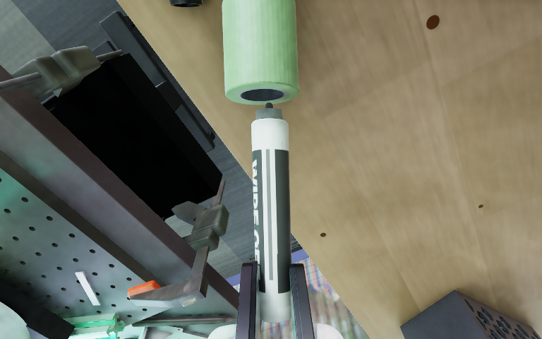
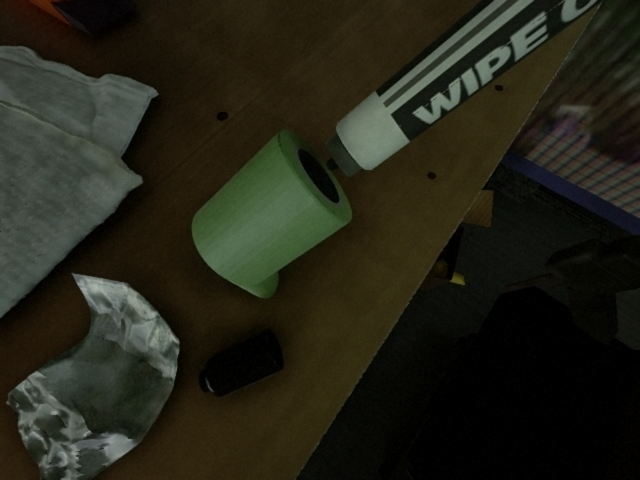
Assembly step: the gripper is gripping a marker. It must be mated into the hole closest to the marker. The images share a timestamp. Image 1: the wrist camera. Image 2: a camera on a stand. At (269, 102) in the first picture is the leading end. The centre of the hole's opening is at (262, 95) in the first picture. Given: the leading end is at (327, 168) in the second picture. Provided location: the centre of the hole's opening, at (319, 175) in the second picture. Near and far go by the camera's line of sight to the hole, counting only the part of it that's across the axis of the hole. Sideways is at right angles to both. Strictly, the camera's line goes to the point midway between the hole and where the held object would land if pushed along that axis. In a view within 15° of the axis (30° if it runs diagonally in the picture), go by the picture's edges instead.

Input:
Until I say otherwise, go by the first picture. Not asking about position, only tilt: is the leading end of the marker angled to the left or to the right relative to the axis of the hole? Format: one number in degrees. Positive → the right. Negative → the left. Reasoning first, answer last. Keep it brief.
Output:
Leading end at (269, 102)
50 mm back along its center line: (271, 206)
If it were straight, that would be at (273, 206)
The difference has a component of 1.5 px to the left
At about 2.09 px/mm, that's 1.5 / 2.09 = 0.7 mm
Its rear end leans asin(0.7 / 50) = 1° that way, so its leading end points to the right
Final answer: 1
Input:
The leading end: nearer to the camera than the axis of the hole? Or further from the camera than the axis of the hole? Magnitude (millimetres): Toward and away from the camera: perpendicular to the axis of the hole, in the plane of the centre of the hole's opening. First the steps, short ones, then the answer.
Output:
The first picture: leading end at (269, 102), hole at (262, 95)
The second picture: leading end at (327, 168), hole at (319, 175)
Let g be the gap along the axis, d the offset away from the first picture's camera, and s the offset to the right in the first picture
s ≈ 3.1 mm
In the first picture it looks 3.3 mm out along the axis: 0.96 g + 0.28 d = 3.3
In the second picture it looks -0.2 mm across the axis (down is positive): 0.57 d - 0.82 s = -0.2
Solving: g = 2.2 mm, d = 4.1 mm
Final answer: further, 4.1 mm
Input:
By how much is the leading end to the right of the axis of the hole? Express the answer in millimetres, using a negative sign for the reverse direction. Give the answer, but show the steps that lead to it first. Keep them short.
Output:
Leading end at (269, 102), hole at (262, 95)
Gap along the axis ≈ 2.3 mm
Pushed straight in, it lands at (268, 97)
Its miss has a component of 6.5 px to the right
Scale that way ≈ 2.1 px/mm
Offset = 6.5 / 2.1 = 3.1 mm
Final answer: 3.1
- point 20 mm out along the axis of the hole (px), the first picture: (264, 138)
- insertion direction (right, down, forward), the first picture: [-0.04, -1.00, 0.02]
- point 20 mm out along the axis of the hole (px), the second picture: (374, 131)
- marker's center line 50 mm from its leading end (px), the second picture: (485, 42)
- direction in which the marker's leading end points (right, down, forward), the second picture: [-0.76, 0.50, 0.40]
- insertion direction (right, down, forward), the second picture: [-0.76, 0.52, 0.39]
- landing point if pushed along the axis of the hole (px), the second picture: (322, 172)
